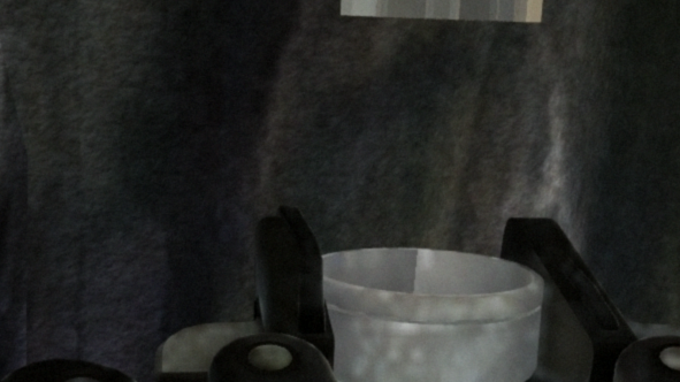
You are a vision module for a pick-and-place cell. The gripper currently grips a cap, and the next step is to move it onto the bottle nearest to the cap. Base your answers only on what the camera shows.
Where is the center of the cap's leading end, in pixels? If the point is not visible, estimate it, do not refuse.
(423, 270)

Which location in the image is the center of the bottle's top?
(441, 19)

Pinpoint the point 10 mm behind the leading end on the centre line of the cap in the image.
(418, 349)

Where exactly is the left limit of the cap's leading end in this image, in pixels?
(305, 263)

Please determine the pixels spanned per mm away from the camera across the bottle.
0.0

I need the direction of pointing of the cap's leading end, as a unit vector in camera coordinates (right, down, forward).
[0.03, -0.98, -0.21]

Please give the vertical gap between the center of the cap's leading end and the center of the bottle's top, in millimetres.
30 mm

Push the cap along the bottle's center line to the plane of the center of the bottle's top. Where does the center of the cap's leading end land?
(438, 18)
